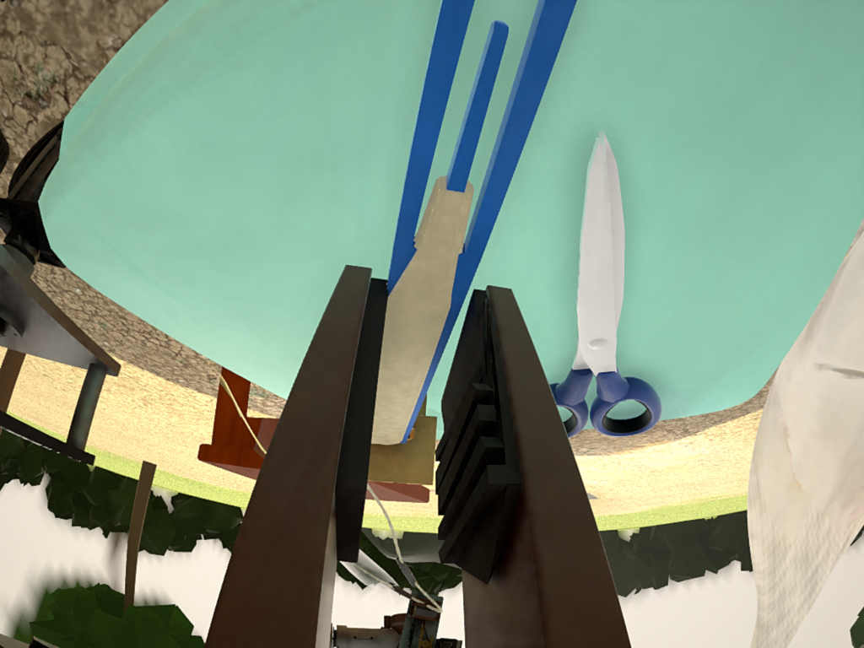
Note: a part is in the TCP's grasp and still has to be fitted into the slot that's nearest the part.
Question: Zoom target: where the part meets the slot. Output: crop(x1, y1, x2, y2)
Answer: crop(310, 360, 450, 500)
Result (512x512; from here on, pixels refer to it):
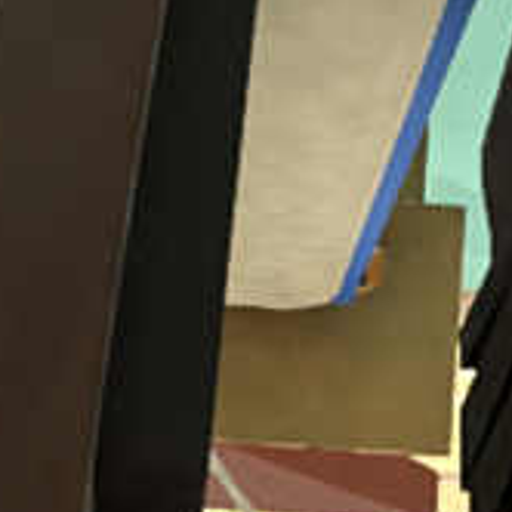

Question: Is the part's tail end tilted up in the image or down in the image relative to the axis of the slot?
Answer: Up

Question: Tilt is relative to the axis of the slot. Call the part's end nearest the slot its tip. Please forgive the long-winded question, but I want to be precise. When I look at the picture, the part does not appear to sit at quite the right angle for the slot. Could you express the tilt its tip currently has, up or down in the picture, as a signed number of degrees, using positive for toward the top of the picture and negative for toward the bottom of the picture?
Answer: -17.4°

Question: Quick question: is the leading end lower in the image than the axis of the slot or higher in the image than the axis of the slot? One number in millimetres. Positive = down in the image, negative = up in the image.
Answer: 3

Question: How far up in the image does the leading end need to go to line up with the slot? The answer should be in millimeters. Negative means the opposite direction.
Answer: 3

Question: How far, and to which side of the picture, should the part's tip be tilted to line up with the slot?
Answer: 3.6° to the right
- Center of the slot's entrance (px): (300, 261)
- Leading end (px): (274, 290)
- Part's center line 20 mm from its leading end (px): (295, 208)
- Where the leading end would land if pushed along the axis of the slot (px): (273, 290)
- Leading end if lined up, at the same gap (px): (301, 261)
